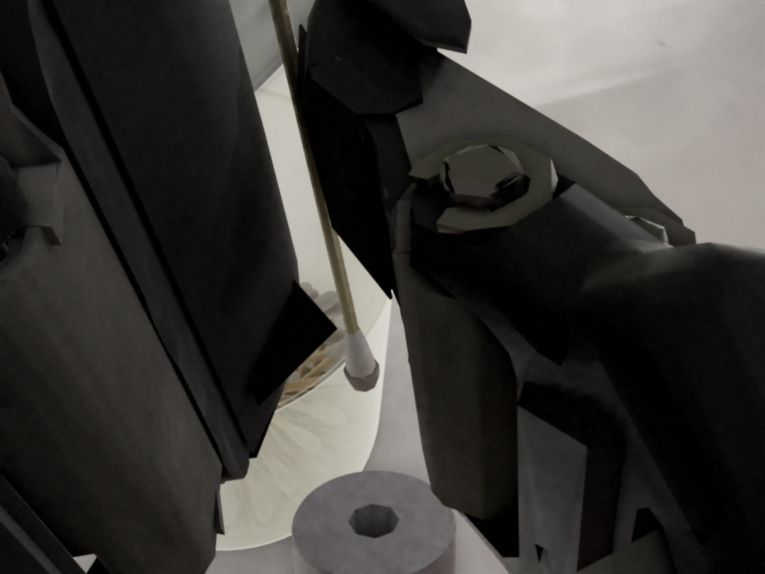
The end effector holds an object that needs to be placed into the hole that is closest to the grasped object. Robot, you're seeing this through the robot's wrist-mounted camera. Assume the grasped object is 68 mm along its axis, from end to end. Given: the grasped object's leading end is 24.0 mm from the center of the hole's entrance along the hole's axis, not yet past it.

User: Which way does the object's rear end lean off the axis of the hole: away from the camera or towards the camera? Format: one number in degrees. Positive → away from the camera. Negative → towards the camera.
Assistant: -15
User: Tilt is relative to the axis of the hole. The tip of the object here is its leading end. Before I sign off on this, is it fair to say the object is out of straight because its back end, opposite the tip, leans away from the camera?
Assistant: No
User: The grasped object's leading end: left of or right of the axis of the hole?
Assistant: left
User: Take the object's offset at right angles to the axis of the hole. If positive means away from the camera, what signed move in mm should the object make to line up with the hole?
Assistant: -4 mm
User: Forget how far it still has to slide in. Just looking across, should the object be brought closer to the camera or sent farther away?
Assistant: closer
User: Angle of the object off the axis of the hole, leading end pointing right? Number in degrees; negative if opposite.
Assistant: 8
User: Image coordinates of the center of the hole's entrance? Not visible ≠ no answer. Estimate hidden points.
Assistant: (373, 520)
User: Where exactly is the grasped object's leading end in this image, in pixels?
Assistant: (365, 387)
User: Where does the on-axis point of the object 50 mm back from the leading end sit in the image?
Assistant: (303, 111)
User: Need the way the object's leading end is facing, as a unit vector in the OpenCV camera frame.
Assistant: [0.14, 0.76, 0.64]
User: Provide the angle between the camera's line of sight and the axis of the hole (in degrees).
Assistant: 49 deg
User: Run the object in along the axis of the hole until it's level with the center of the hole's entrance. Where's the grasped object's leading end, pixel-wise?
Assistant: (369, 504)
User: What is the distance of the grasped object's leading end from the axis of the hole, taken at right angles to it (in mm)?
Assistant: 4 mm
